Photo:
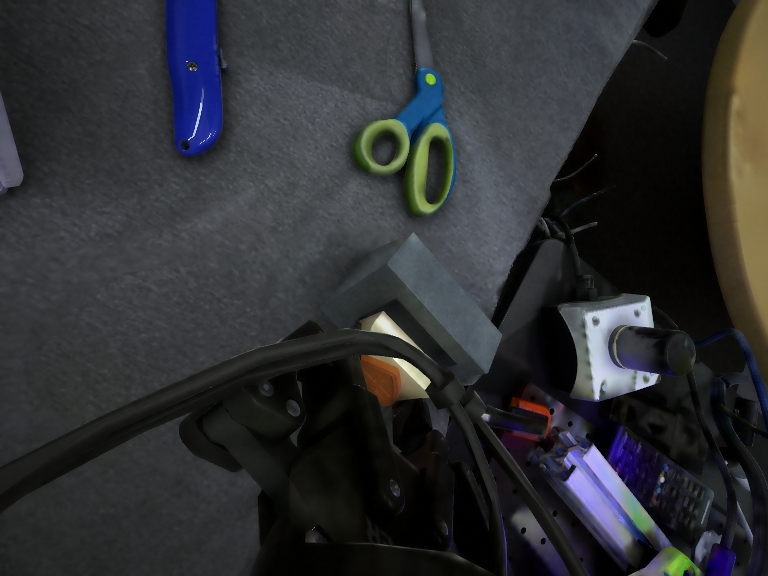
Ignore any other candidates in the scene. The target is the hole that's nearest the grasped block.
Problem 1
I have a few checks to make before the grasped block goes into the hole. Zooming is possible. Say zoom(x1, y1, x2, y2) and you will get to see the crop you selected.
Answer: zoom(300, 260, 500, 460)
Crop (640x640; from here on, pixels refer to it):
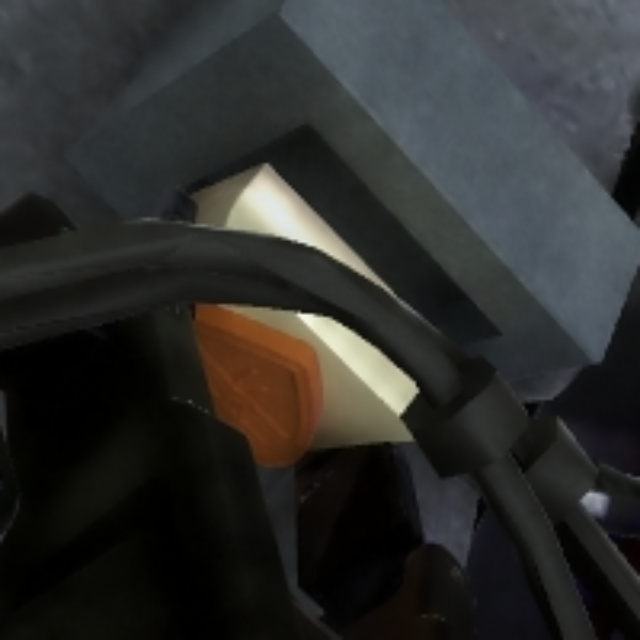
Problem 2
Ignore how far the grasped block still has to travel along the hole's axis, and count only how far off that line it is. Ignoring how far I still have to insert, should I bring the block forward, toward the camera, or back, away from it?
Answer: I should bring it forward.
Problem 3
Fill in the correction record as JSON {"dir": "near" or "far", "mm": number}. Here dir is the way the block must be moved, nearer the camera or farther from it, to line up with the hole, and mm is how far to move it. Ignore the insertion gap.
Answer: {"dir": "near", "mm": 4.4}
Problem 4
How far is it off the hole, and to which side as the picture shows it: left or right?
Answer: 4.2 mm to the left
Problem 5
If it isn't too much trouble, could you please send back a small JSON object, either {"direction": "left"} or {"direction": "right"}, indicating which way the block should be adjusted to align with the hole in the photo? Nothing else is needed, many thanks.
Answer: {"direction": "right"}
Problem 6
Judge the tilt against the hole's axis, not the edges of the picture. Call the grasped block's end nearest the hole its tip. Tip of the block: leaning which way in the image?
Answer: Left
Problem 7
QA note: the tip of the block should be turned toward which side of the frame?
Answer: Right
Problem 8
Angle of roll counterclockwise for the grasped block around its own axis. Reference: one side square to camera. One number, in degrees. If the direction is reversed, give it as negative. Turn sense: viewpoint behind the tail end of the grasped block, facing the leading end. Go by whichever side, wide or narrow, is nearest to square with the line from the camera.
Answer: -26.8
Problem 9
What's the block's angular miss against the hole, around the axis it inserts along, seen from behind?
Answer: 3.2 degrees clockwise
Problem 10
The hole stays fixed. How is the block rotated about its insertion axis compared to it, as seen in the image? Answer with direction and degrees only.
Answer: clockwise 3.2 degrees
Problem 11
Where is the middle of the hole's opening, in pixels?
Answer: [317, 264]
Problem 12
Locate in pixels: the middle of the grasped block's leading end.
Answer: [273, 289]
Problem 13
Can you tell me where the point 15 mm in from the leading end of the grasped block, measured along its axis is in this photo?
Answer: [238, 352]
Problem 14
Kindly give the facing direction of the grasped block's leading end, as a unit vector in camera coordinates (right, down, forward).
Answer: [0.42, -0.64, 0.64]
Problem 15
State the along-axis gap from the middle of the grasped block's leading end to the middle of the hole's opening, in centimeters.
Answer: 0.71
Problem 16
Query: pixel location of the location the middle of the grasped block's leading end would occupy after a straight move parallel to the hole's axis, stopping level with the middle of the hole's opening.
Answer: [291, 262]
